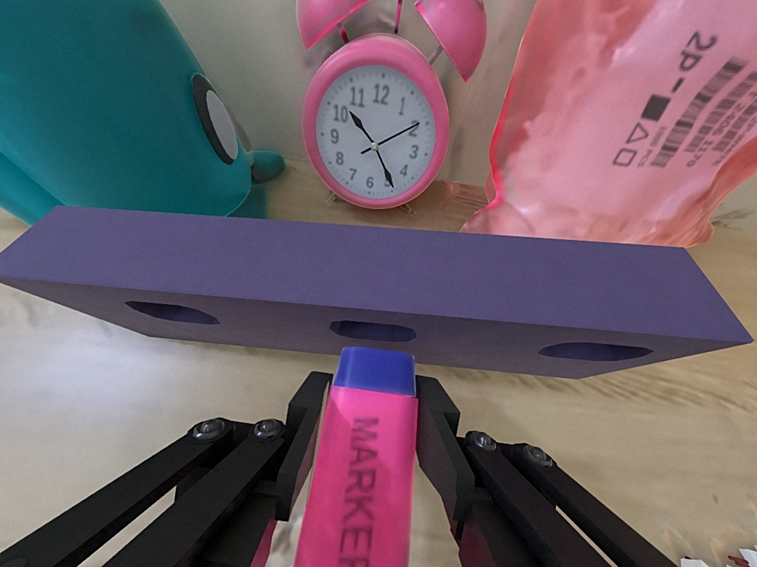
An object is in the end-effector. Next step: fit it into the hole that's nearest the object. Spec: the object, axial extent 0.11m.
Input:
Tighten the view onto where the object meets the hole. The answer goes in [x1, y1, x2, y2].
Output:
[240, 137, 670, 567]
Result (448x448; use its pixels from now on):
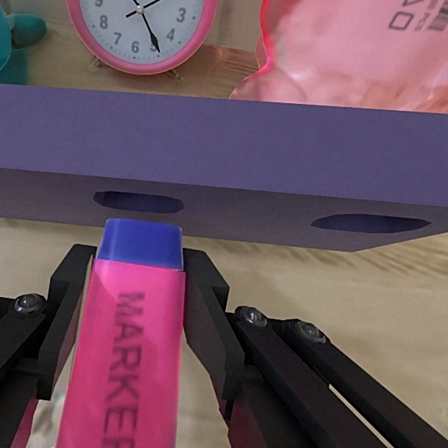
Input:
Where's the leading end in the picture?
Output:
[143, 225]
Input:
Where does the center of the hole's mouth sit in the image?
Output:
[138, 203]
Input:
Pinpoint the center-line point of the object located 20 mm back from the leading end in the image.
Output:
[135, 301]
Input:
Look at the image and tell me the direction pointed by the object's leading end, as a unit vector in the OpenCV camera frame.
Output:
[0.11, -0.88, 0.46]
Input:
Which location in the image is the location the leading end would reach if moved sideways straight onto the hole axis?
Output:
[135, 224]
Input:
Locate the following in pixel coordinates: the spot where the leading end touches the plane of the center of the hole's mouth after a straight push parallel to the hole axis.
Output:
[145, 204]
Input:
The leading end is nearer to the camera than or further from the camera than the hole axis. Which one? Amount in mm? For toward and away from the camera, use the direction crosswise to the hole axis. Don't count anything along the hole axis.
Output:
0.0 mm
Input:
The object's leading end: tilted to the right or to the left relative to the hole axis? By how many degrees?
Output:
1 degree right
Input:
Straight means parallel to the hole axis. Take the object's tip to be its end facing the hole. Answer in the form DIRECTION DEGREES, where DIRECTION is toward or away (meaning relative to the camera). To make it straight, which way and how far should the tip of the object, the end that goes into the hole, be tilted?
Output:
away 3
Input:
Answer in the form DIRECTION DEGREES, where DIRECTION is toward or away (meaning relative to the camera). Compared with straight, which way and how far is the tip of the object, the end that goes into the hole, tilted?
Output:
toward 3
